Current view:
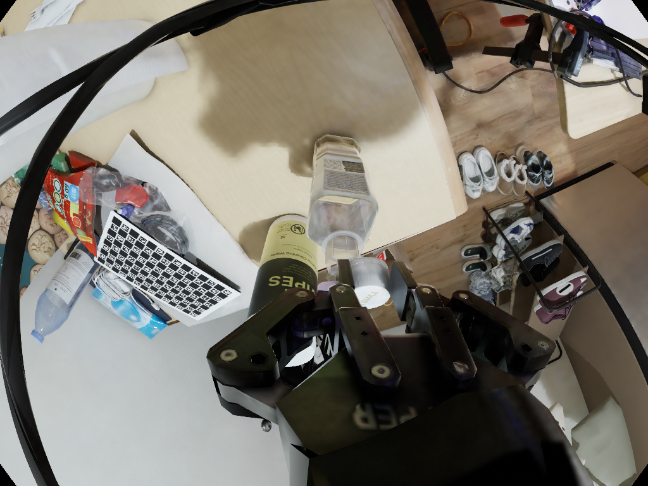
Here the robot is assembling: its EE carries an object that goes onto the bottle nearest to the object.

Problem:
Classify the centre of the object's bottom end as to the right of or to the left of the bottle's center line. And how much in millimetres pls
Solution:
right, 14 mm
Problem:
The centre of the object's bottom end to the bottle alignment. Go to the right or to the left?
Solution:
left
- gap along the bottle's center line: 10 mm
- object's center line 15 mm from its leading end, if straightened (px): (366, 288)
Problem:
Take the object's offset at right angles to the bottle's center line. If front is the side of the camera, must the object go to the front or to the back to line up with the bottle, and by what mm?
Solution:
To the back, 3 mm.
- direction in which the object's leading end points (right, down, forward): [0.00, -0.73, 0.68]
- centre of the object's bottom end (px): (364, 271)
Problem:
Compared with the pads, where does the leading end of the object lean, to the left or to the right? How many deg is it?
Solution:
left, 1°
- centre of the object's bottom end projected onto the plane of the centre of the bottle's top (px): (363, 261)
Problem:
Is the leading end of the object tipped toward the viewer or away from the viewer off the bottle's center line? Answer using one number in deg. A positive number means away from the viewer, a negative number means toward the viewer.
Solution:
-7
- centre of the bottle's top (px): (343, 265)
